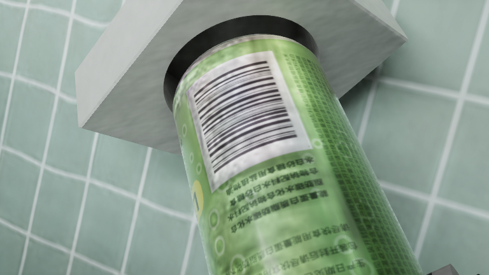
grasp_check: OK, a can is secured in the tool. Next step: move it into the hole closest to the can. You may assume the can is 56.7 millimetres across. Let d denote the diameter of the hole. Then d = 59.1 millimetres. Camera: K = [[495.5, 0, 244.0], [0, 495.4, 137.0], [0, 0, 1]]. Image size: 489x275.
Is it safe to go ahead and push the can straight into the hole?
No. Move the can 2.9 mm to the near side. Then push it straight in.
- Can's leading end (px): (245, 87)
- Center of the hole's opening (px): (243, 80)
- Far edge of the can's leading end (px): (259, 126)
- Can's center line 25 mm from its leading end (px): (264, 139)
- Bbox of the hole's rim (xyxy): [163, 15, 319, 131]
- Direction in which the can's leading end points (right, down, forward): [-0.25, -0.78, 0.58]
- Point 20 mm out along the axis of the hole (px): (257, 121)
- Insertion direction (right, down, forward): [-0.25, -0.77, 0.59]

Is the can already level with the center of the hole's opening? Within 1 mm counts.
Yes
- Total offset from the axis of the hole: 2.9 mm
